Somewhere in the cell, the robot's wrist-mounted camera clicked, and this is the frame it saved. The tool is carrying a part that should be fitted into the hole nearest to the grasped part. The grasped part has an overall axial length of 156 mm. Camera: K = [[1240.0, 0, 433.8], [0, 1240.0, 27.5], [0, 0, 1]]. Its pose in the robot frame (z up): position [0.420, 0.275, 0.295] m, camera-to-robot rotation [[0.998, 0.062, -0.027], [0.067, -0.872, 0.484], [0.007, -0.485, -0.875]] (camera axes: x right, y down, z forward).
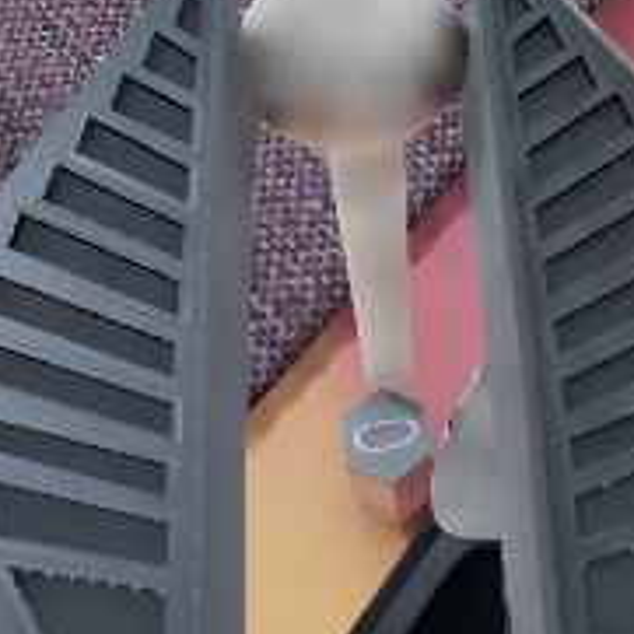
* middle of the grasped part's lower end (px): (390, 379)
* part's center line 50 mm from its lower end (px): (381, 304)
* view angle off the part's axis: 13°
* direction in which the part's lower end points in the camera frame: [0.00, 0.48, 0.88]
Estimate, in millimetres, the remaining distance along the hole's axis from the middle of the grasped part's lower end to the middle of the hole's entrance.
Unclear from nearly end-on: roughly 0 to 11 mm. A side view would settle it.
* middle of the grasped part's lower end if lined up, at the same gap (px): (385, 430)
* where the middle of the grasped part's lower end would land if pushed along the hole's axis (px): (391, 384)
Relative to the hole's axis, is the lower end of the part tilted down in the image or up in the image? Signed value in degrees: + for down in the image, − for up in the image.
0
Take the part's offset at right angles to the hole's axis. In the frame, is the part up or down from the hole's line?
It's up from the line in the frame.
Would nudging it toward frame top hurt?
Yes
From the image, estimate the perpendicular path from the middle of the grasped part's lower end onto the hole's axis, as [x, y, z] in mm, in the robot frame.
[-0.1, -9.5, 0.0]
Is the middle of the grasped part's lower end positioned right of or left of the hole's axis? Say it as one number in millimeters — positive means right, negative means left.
1
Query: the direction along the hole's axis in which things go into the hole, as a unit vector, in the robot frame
[0.00, 0.00, -1.00]
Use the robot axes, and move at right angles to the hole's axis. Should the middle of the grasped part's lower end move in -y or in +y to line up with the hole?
-y
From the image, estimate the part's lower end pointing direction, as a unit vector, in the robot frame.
[0.00, 0.00, -1.00]
